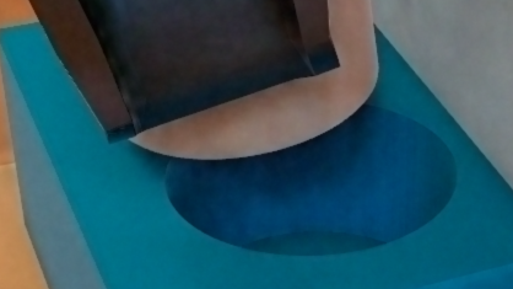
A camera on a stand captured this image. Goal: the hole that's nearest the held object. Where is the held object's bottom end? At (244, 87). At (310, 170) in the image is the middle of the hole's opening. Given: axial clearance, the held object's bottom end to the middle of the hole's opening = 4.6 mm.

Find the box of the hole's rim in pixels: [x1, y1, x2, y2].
[164, 99, 457, 255]

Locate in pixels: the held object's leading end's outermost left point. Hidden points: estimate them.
(110, 106)

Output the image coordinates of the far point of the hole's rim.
(305, 99)

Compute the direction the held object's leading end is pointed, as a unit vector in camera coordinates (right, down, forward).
[0.13, 0.84, 0.52]

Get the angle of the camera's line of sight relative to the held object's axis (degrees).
61°

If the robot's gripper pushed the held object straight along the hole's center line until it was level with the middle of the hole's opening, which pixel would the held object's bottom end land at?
(246, 125)

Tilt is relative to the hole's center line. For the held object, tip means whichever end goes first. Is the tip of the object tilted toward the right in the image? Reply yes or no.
yes

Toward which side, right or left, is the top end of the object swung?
left

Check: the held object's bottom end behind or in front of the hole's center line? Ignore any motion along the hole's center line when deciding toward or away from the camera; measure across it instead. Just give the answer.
Behind

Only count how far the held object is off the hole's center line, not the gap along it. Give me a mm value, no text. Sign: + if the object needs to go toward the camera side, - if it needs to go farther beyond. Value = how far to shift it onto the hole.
9.7

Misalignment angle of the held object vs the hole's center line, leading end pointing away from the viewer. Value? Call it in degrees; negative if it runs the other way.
1
